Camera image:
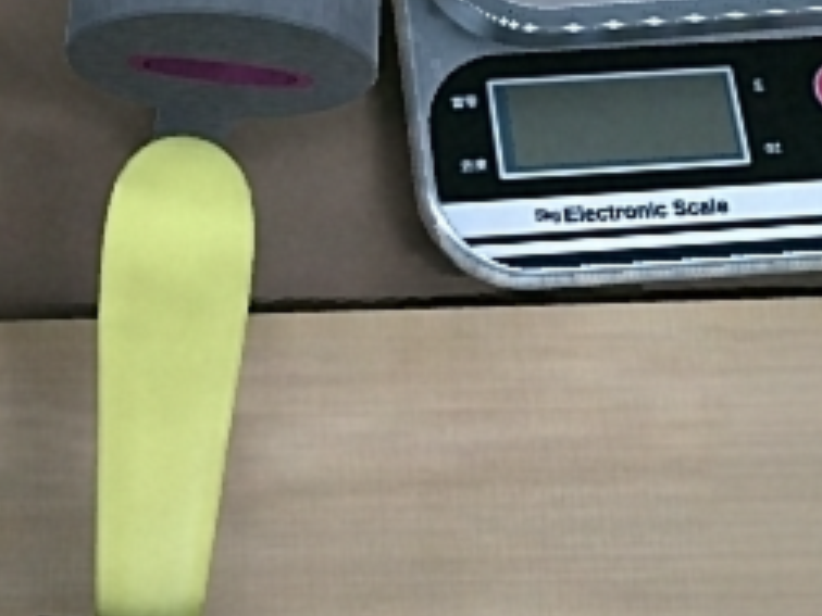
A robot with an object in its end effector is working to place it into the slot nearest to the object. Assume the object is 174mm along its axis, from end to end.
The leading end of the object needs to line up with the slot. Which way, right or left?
right
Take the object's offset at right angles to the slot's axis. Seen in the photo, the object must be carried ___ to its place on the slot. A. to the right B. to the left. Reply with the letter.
A
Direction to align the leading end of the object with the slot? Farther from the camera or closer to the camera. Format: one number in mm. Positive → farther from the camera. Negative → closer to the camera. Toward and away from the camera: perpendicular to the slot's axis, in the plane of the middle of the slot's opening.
1.7
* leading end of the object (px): (188, 137)
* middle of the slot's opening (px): (220, 72)
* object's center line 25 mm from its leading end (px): (174, 293)
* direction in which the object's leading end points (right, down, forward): [0.07, -0.95, 0.30]
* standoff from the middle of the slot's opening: 12.1 mm
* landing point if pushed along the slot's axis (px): (194, 66)
